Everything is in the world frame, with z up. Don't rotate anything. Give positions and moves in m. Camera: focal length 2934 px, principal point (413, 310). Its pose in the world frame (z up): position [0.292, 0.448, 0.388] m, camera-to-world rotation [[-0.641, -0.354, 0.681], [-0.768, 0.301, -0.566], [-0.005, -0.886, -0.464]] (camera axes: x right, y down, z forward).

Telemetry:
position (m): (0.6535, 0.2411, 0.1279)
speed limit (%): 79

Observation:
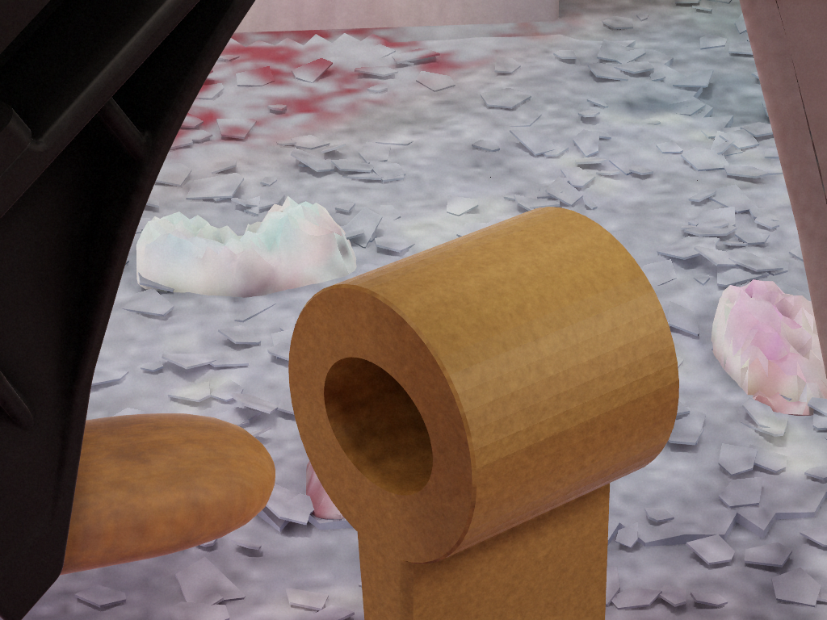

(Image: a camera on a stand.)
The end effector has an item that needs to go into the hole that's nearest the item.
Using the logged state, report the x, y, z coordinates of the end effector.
(0.6535, 0.2411, 0.1279)
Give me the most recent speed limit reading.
79%
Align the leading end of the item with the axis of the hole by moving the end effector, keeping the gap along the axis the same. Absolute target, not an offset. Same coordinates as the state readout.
(0.6553, 0.2411, 0.1249)
